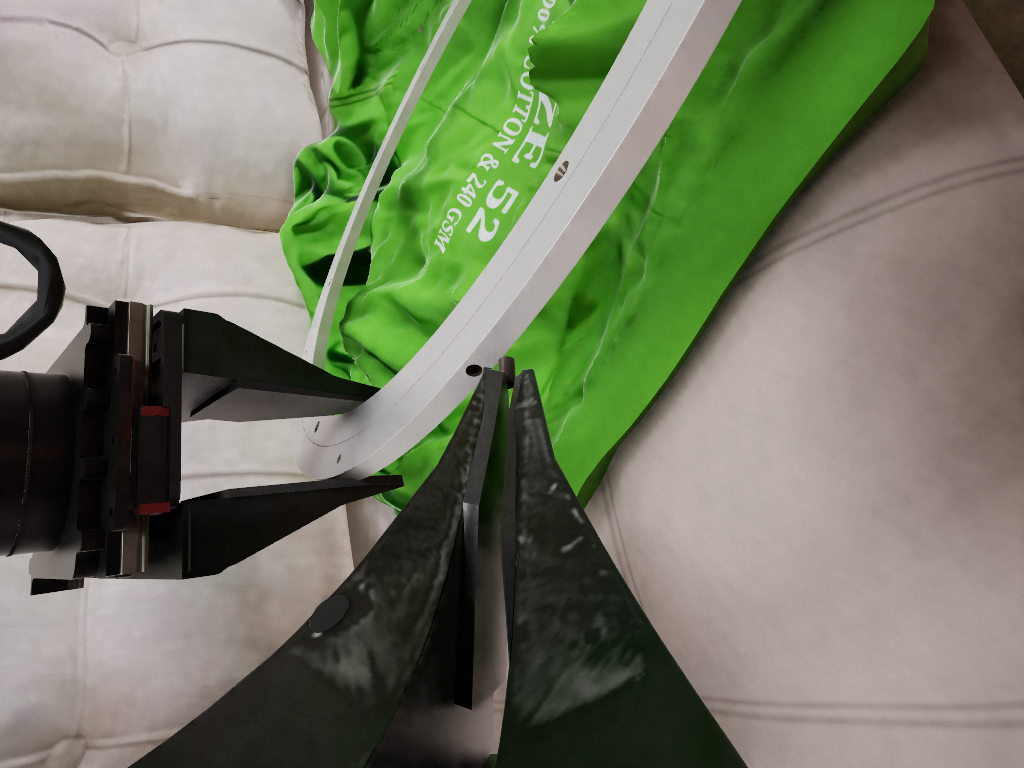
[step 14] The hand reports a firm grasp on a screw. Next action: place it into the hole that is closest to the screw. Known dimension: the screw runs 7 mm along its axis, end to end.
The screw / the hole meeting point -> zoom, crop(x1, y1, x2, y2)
crop(430, 320, 570, 460)
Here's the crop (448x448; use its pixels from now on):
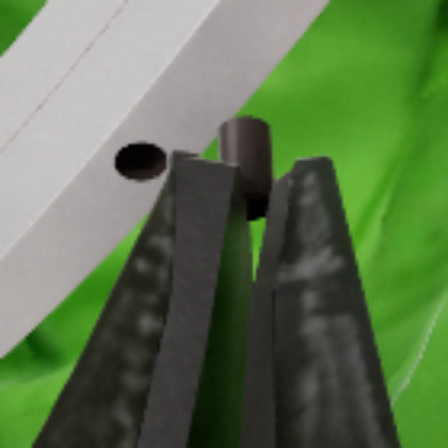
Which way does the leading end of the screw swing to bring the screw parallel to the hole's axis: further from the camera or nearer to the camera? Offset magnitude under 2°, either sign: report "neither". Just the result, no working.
Further
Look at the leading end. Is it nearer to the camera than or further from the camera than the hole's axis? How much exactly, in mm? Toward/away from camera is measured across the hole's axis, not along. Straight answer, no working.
6.4 mm nearer
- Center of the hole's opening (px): (141, 161)
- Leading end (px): (244, 131)
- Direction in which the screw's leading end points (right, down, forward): [-0.06, -0.85, 0.53]
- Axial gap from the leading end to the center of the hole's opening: 4.0 mm
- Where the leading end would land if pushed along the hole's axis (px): (240, 97)
